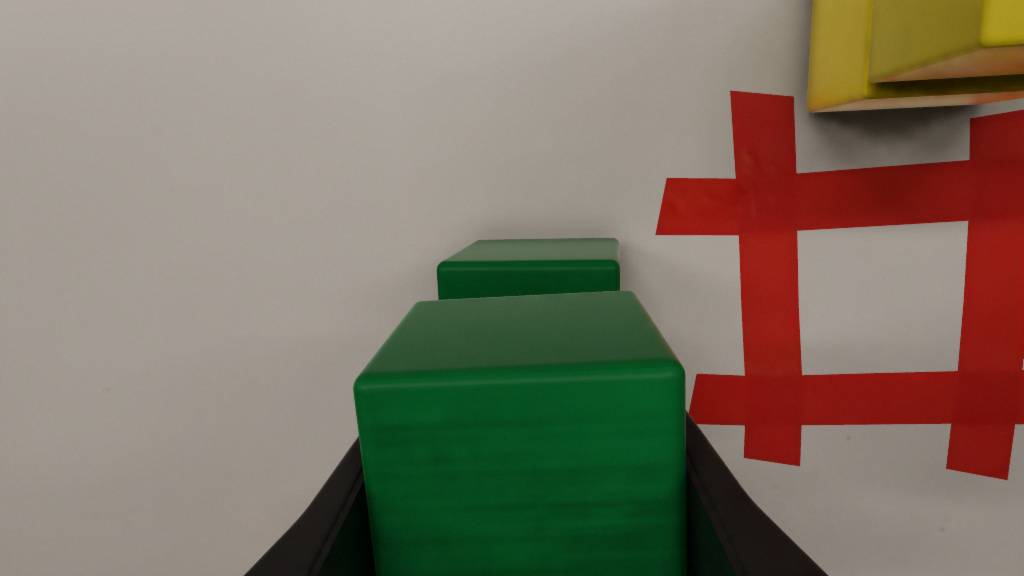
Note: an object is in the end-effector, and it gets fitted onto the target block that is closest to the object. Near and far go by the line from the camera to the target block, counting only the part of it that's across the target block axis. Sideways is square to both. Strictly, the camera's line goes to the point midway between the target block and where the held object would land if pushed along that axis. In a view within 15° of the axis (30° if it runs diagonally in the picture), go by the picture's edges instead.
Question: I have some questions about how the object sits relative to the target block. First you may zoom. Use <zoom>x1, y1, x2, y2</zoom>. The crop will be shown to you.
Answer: <zoom>340, 156, 760, 576</zoom>
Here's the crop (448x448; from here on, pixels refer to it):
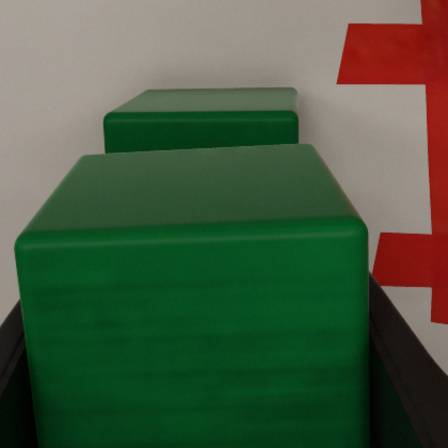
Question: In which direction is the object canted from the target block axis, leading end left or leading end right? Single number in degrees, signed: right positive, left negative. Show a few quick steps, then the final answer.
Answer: Leading end at (202, 258)
30 mm back along its center line: (200, 324)
If it were straight, that would be at (176, 322)
The difference has a component of 22.2 px right
At about 5.81 px/mm, that's 22.2 / 5.81 = 3.8 mm
Its rear end leans asin(3.8 / 30) = 7° that way, so its leading end points left
Answer: -7
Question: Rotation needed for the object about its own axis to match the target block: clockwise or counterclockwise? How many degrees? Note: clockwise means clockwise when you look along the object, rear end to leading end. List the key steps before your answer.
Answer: Across its leading end, its midline runs from (89, 263) to (317, 253)
Matched to the target block, that would run from (89, 260) to (317, 255)
So it's rolled about 1° counterclockwise
Answer: clockwise, 1°
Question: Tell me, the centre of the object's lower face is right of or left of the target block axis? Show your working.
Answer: Leading end at (202, 258), target block at (199, 209)
Gap along the axis ≈ 26.0 mm
Pushed straight on, it lands at (217, 219)
Its miss has a component of 20.4 px right
Scale that way ≈ 3.94 px/mm
Offset = 20.4 / 3.94 = 5.2 mm
Answer: right
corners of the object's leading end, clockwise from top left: (78, 153), (314, 141), (319, 357), (99, 364)
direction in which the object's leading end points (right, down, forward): [0.04, -0.21, 0.98]
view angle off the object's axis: 22°
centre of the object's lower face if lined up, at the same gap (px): (181, 246)
